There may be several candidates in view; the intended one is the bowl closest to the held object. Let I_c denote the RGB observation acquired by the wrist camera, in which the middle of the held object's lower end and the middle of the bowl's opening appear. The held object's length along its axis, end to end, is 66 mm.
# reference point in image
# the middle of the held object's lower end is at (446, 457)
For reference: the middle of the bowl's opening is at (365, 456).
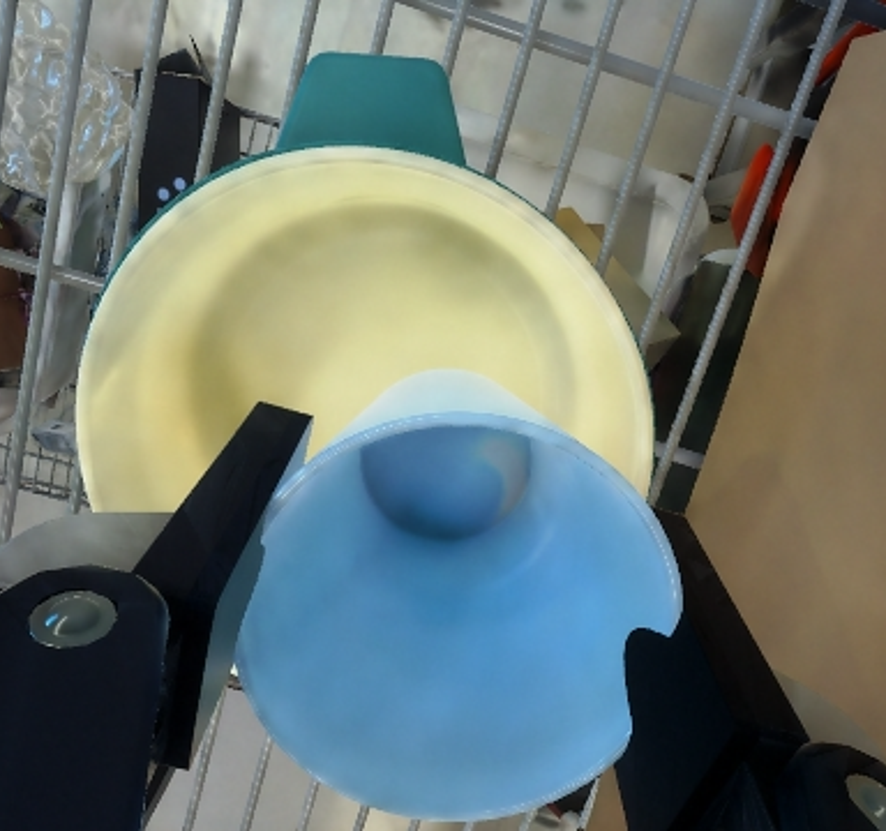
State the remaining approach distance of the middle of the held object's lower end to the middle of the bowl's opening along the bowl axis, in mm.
2.1 mm
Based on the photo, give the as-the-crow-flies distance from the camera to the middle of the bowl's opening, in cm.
13.5 cm
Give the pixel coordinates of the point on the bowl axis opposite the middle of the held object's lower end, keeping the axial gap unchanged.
(364, 459)
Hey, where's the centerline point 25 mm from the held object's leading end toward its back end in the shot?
(448, 499)
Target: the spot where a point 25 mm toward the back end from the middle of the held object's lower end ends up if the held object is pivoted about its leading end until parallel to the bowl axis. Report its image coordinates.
(448, 499)
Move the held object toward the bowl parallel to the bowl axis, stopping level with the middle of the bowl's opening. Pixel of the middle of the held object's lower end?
(445, 454)
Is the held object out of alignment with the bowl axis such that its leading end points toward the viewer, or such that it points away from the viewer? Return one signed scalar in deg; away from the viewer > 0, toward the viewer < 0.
0
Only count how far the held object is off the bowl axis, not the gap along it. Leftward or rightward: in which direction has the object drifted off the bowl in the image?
Rightward
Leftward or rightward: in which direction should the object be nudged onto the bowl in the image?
Leftward
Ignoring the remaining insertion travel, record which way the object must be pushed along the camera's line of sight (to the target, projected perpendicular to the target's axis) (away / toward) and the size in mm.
Away, 3.4 mm
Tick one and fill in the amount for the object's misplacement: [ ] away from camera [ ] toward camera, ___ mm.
Toward camera, 3.4 mm
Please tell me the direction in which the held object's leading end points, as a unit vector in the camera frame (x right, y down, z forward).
[-0.01, -0.22, 0.97]
